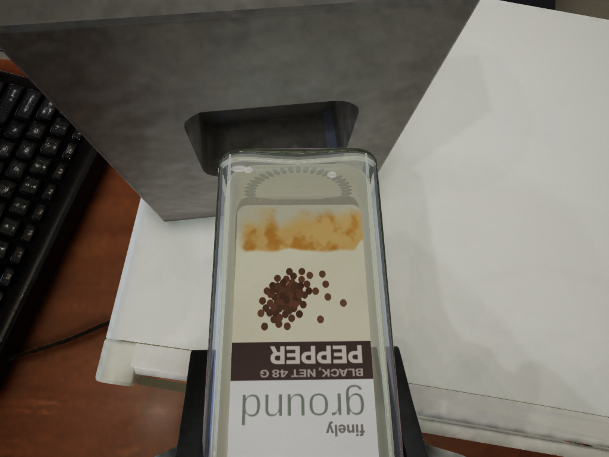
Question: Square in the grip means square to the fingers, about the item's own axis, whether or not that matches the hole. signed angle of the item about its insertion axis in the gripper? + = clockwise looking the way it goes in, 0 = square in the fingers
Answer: -2°
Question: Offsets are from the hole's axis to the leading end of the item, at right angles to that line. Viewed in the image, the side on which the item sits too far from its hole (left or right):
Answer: Right
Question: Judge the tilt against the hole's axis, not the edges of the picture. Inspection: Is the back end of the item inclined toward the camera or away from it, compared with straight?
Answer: The back end is inclined 10° toward the camera.
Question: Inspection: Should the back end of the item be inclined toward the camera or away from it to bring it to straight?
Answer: The back end should be inclined 10° away from the camera.
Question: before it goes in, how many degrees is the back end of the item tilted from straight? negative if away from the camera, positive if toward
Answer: +10°
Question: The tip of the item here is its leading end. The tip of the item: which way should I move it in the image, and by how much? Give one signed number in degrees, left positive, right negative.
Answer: 6°
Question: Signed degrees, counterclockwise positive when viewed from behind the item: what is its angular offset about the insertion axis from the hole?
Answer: +2
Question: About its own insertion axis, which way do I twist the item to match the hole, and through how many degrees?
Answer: Clockwise, through 2 degrees.
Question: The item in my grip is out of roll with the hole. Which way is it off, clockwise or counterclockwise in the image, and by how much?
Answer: Counterclockwise, by 2°.
